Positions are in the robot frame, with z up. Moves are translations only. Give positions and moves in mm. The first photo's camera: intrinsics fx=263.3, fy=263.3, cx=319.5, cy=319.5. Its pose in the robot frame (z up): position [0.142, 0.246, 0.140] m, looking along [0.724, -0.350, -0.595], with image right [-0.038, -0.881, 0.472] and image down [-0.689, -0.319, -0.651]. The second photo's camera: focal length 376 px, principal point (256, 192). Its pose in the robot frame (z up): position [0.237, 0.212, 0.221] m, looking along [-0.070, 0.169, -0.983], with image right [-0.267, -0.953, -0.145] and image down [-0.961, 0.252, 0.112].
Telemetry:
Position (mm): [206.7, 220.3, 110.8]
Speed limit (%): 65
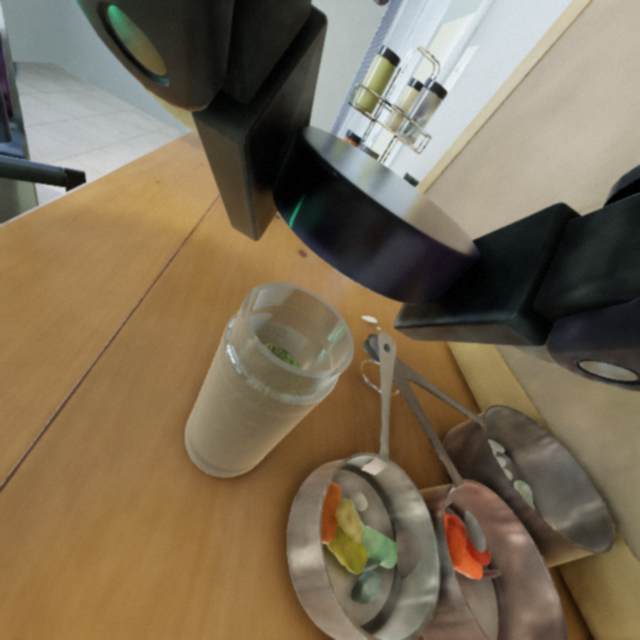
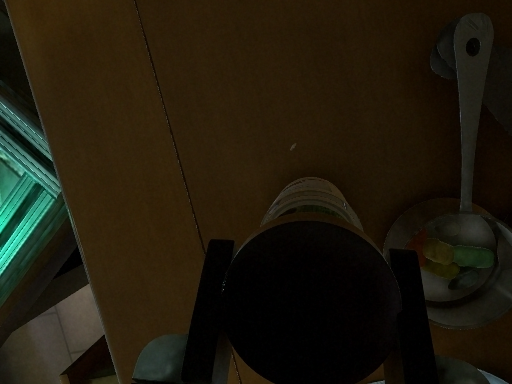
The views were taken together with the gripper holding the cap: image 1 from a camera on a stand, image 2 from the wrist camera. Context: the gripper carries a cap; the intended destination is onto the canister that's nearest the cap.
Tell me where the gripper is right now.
[206.7, 220.3, 110.8]
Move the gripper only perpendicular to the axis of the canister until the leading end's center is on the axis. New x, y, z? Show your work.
Now at [206.7, 220.3, 110.8]
Move by [1.7, -0.8, 0.0]
x: 206.7 + 1.7 = 208.4
y: 220.3 - 0.8 = 219.5
z: 110.8 + 0.0 = 110.8
So: [208.4, 219.5, 110.8]
